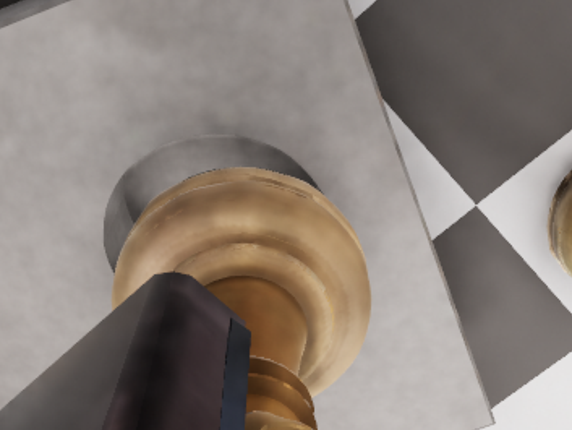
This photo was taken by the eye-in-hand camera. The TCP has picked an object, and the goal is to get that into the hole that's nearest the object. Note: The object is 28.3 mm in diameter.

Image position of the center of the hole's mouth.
[221, 241]
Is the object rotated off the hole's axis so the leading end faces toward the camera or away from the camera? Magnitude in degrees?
Away, 1 degree
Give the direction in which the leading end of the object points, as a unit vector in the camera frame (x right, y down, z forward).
[-0.09, -0.41, 0.91]
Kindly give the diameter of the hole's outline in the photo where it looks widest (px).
231 px
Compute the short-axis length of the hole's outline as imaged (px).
200 px
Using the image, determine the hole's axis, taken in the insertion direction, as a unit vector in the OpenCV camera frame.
[-0.10, -0.43, 0.90]
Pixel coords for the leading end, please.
[245, 274]
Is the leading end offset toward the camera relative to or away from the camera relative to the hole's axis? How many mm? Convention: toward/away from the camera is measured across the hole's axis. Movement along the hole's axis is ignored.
Toward, 3.2 mm
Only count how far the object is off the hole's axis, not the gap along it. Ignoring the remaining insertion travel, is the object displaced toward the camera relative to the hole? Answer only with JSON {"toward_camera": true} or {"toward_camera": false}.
{"toward_camera": true}
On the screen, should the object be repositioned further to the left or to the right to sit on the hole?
It should be repositioned further to the left.
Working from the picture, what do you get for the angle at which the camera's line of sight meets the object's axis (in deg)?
28 degrees
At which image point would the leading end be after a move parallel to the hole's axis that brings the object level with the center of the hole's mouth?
[247, 221]
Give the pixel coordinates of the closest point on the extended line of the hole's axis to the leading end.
[215, 295]
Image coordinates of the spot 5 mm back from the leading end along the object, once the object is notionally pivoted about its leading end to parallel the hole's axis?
[244, 296]
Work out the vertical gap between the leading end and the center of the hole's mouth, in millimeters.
14.3 mm
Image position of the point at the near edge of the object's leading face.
[255, 161]
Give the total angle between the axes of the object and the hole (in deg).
2 degrees
